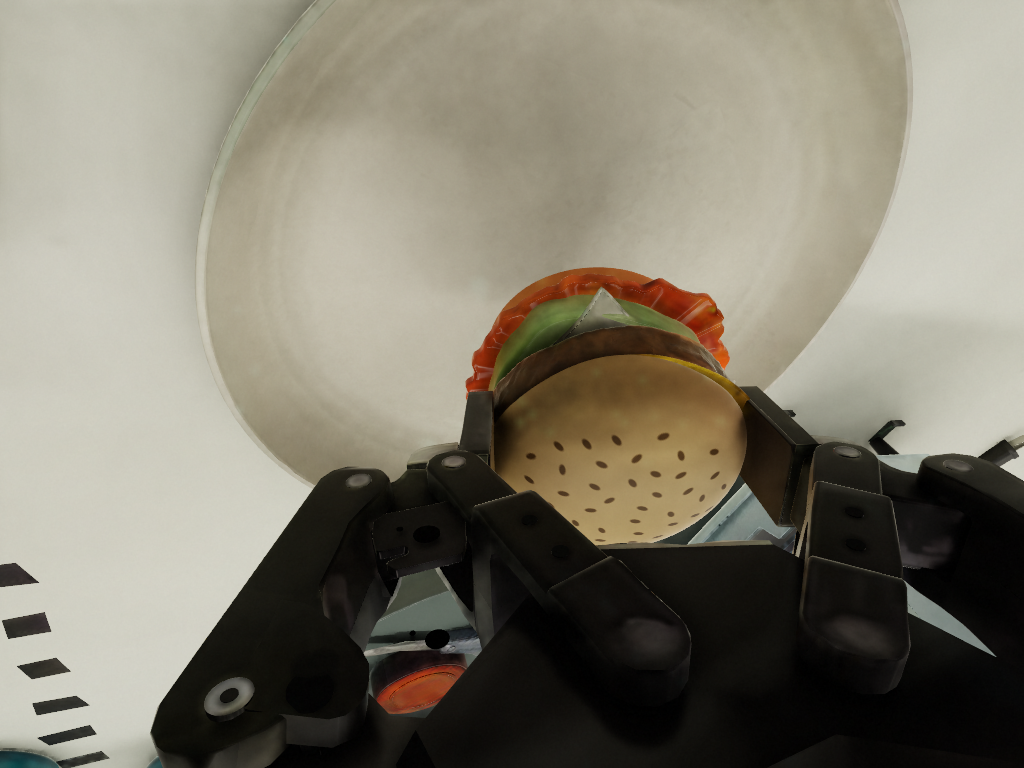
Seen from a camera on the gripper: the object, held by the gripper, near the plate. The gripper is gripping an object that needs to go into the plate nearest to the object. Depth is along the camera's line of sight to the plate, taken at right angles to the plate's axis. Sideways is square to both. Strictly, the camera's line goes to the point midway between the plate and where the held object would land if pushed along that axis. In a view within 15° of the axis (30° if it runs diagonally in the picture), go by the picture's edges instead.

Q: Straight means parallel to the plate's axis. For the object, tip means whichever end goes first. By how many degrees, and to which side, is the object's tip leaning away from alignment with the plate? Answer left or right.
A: 13 degrees, right
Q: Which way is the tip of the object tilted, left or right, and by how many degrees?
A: Right, 13 degrees
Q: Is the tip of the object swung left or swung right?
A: It's swung right.
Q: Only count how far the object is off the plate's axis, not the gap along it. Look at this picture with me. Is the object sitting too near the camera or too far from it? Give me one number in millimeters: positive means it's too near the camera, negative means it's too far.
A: +5.2 mm
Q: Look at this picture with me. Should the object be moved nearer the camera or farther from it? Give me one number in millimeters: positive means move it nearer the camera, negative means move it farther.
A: -5.2 mm
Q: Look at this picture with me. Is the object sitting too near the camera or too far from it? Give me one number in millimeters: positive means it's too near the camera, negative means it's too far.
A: +5.2 mm
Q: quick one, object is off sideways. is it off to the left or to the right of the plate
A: to the left
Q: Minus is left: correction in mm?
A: 5.7 mm
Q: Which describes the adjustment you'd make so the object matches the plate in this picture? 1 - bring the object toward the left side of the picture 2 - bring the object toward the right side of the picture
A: 2
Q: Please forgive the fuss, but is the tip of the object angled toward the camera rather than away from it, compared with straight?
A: No
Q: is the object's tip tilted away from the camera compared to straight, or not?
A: yes
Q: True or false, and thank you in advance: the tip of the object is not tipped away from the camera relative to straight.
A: False
